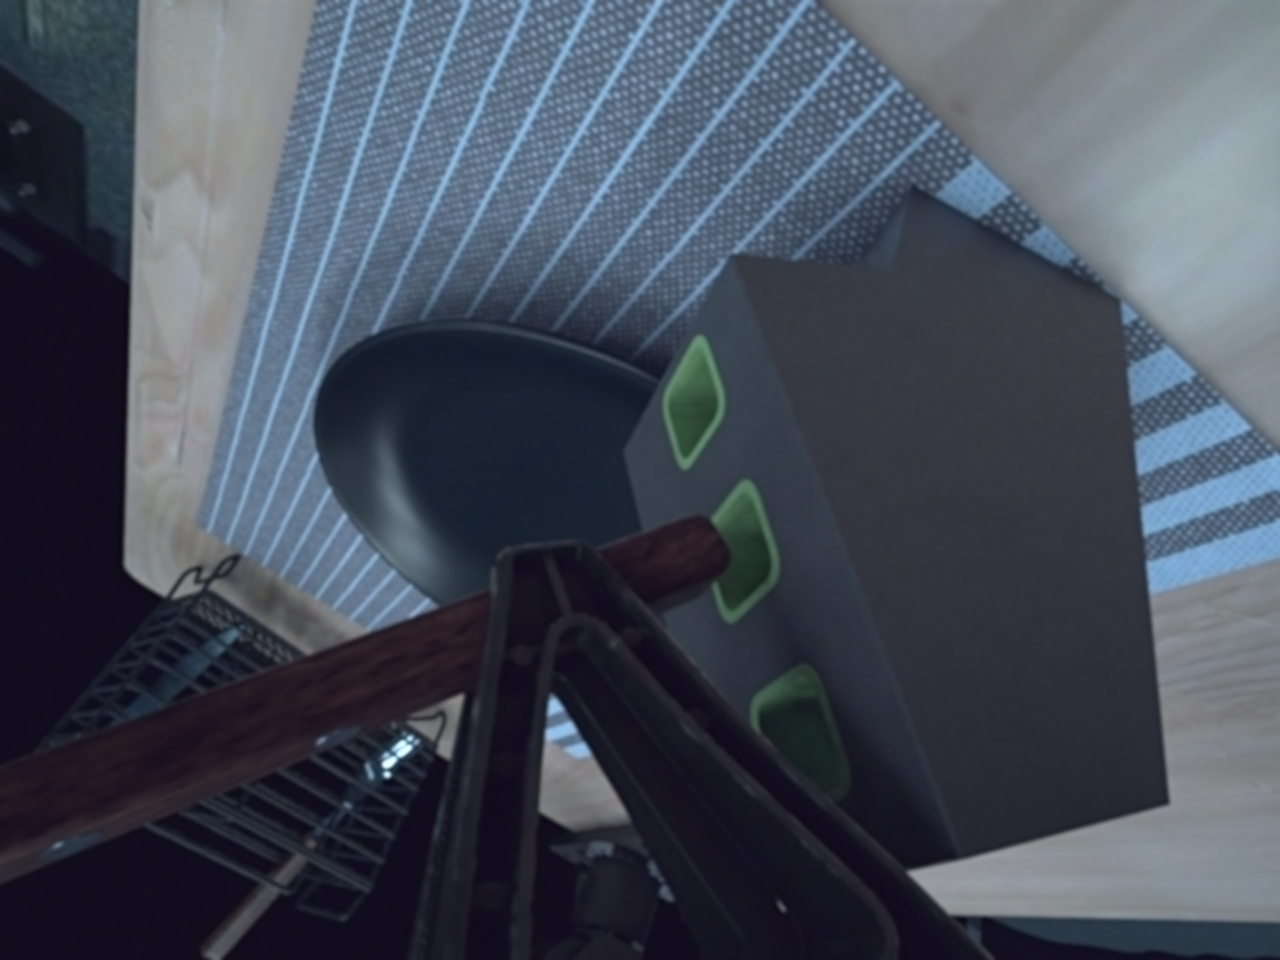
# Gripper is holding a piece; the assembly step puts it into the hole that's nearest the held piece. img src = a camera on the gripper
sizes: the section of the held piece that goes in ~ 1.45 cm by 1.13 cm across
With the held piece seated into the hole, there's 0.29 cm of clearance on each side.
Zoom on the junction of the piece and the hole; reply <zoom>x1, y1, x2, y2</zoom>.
<zoom>510, 380, 880, 750</zoom>
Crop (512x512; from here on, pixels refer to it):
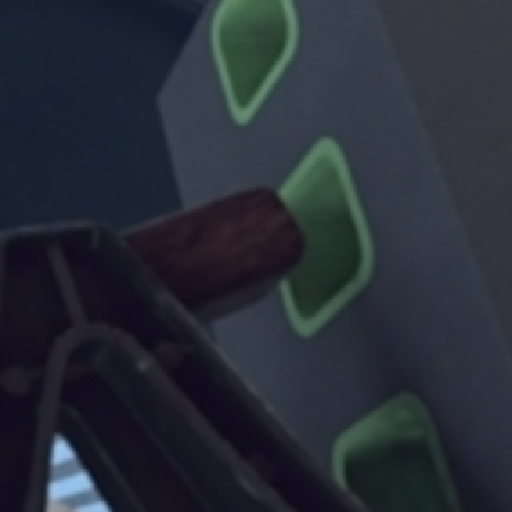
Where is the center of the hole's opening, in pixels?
(314, 239)
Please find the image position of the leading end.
(273, 238)
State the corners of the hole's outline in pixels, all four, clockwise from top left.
(329, 144), (369, 264), (300, 329), (268, 218)
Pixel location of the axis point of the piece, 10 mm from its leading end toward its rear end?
(207, 264)
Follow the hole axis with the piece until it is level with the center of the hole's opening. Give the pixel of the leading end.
(341, 234)
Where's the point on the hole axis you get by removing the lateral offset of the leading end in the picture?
(249, 243)
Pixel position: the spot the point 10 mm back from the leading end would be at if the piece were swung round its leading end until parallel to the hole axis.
(198, 242)
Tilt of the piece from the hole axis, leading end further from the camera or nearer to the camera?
further
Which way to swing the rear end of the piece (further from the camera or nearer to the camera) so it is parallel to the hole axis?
further
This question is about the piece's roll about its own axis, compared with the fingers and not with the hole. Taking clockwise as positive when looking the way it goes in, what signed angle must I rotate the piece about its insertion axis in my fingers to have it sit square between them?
-2°
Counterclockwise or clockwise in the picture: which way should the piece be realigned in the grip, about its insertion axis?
counterclockwise
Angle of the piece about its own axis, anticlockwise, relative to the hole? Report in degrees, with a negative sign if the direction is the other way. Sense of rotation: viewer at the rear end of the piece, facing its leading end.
0
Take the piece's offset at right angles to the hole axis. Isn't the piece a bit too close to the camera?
Yes
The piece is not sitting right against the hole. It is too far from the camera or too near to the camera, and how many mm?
Too near to the camera, by 7 mm.
